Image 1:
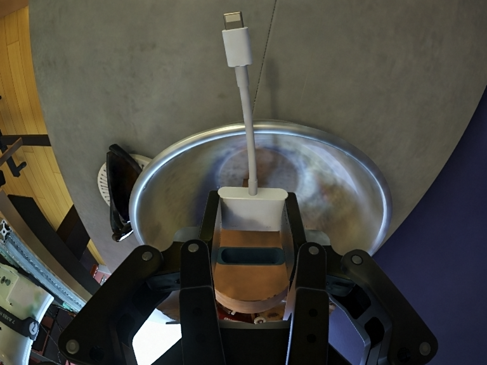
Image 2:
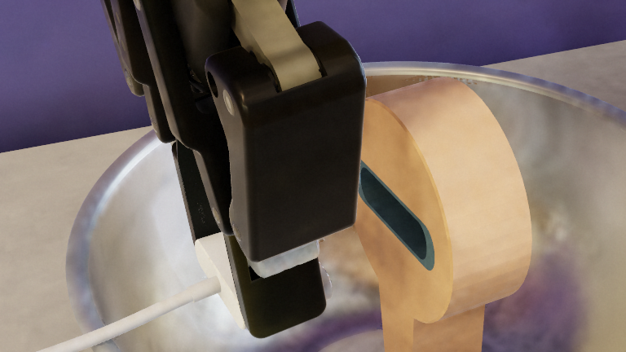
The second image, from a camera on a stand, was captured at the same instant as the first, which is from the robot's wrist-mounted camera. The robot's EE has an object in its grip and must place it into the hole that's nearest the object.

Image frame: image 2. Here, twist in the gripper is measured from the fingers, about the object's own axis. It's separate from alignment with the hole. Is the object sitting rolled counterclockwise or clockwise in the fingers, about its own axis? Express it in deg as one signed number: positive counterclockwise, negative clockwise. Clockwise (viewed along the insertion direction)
-0.8

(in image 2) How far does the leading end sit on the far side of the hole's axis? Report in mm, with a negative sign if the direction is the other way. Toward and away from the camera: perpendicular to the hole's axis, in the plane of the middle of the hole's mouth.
+3.0

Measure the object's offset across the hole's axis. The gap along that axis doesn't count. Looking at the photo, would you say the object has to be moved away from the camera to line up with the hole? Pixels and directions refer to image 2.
No

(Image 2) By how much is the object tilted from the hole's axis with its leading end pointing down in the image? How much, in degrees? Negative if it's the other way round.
+1.5

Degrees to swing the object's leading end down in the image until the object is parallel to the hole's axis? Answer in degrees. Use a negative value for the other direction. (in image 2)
-1.5

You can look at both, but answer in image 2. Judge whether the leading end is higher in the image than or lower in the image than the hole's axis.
Lower

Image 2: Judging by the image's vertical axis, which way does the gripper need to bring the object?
Up
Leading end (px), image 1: (251, 225)
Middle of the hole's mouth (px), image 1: (250, 256)
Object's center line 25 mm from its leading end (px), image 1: (252, 197)
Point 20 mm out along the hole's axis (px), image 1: (250, 239)
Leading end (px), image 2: (306, 253)
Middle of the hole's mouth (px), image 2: (392, 212)
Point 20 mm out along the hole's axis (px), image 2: (329, 232)
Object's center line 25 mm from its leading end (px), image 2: (224, 278)
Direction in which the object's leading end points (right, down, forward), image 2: [0.91, -0.25, 0.33]
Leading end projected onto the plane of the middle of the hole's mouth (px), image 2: (392, 226)
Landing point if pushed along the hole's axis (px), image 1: (250, 250)
